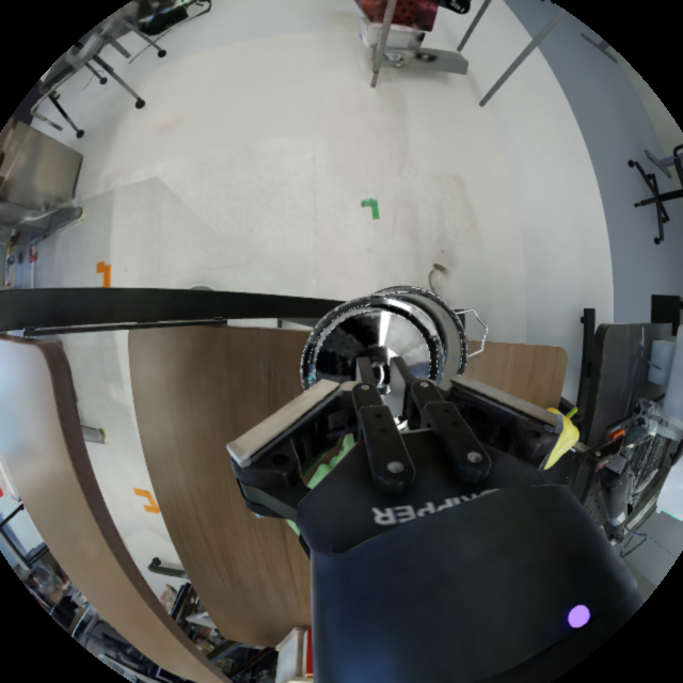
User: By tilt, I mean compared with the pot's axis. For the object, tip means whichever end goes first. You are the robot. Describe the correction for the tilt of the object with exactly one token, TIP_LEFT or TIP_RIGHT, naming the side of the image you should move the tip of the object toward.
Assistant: TIP_RIGHT
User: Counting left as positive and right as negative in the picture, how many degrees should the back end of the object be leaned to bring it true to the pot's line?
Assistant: 3.0°
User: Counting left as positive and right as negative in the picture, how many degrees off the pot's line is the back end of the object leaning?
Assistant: -3.0°
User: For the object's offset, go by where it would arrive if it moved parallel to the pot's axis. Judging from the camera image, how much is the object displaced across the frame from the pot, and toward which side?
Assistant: 21.9 mm toward the left
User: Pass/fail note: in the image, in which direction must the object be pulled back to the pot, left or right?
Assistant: Right
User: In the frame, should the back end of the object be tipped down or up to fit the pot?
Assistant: up
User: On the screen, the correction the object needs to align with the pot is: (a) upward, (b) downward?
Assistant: (a) upward
